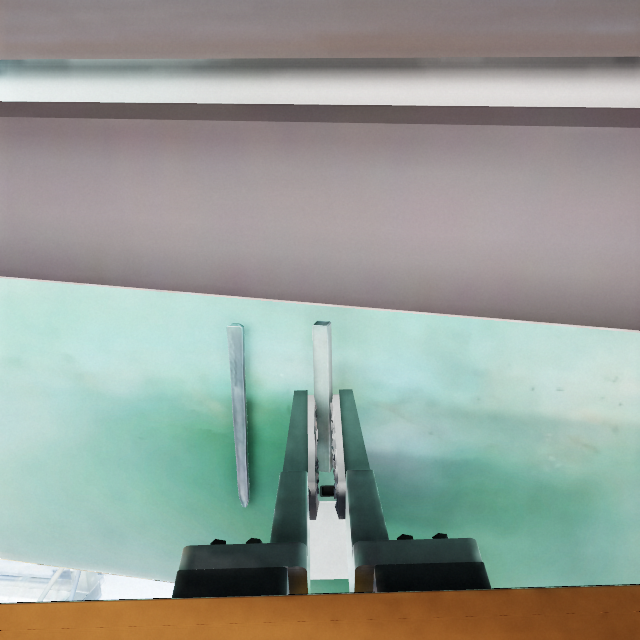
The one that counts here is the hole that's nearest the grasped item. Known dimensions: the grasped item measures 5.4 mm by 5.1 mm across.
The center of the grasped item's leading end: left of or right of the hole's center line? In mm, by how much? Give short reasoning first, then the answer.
Leading end at (325, 468), hole at (330, 490)
Gap along the axis ≈ 8.9 mm
Pushed straight in, it lands at (325, 491)
Its miss has a component of 4.6 px left
Scale that way ≈ 2.89 px/mm
Offset = 4.6 / 2.89 = 1.6 mm
Final answer: Left, 1.6 mm

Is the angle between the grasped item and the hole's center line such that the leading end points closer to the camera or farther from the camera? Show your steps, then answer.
Leading end at (325, 468)
50 mm back along its center line: (321, 328)
If it were straight, that would be at (321, 326)
The difference has a component of 2.0 px closer to the camera
At about 0.82 px/mm, that's 2.0 / 0.82 = 2.4 mm
Its back end leans asin(2.4 / 50) = 3° that way, so its leading end points farther from the camera
Final answer: Farther

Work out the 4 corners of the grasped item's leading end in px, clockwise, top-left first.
(320, 463), (334, 464), (330, 473), (315, 471)

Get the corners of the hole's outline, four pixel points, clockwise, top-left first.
(321, 486), (338, 486), (338, 495), (321, 495)

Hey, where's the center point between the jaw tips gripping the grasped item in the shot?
(323, 410)

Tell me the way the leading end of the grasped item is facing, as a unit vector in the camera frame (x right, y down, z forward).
[0.02, 0.95, 0.30]
